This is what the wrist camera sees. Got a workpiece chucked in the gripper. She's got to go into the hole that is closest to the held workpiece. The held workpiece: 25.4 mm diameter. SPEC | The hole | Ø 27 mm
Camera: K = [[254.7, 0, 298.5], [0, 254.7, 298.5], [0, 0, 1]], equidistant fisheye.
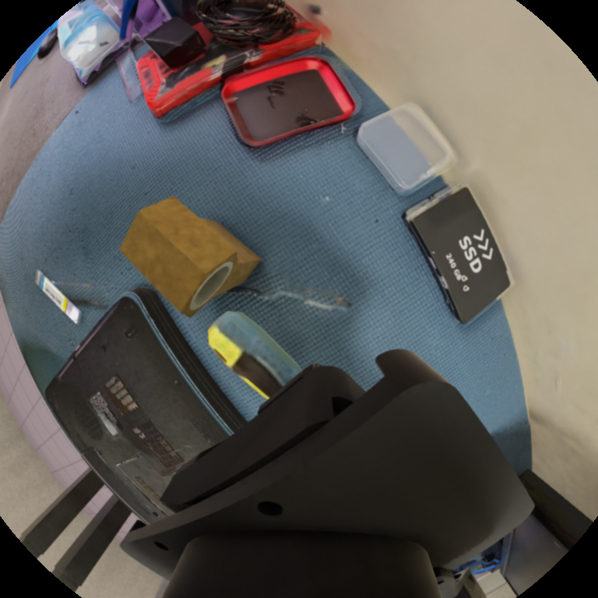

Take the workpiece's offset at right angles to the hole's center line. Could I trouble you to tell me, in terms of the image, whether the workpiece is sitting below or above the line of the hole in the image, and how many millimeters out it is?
Below, 11.0 mm
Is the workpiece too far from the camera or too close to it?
Too close to the camera, by 5.2 mm.
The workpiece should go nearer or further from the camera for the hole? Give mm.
Further, 5.2 mm.
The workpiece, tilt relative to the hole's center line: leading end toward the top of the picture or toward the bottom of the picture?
up
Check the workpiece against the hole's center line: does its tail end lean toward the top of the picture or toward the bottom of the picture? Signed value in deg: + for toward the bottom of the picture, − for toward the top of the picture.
4
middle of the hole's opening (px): (211, 286)
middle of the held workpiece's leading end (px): (216, 319)
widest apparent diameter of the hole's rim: 52 px
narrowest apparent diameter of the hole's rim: 13 px
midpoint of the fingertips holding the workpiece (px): (312, 398)
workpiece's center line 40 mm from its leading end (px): (276, 376)
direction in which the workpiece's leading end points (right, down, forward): [-0.72, -0.69, -0.04]
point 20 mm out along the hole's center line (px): (240, 311)
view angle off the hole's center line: 76°
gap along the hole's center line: 14.1 mm
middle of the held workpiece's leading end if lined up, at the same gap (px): (231, 304)
